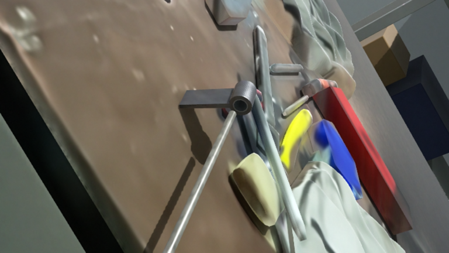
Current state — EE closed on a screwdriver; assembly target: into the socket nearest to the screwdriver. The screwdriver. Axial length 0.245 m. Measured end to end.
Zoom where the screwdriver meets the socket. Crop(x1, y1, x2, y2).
crop(180, 70, 280, 170)
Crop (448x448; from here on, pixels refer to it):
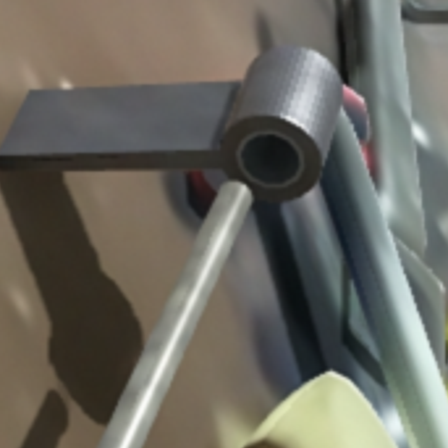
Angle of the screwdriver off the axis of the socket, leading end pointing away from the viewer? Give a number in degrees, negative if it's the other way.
0.0
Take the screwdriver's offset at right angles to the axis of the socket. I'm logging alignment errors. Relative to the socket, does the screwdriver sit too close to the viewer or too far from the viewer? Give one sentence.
It sits too far from the viewer.
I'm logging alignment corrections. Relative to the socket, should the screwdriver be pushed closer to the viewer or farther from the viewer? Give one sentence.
It should be pushed closer to the viewer.
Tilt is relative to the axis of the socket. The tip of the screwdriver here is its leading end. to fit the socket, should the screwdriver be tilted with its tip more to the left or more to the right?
left
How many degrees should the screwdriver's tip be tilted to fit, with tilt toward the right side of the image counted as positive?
-3.4°
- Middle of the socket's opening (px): (270, 159)
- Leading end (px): (235, 195)
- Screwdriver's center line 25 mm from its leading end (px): (189, 296)
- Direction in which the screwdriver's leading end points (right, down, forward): [0.27, -0.57, 0.78]
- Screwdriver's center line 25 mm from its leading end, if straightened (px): (199, 299)
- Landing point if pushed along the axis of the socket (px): (246, 163)
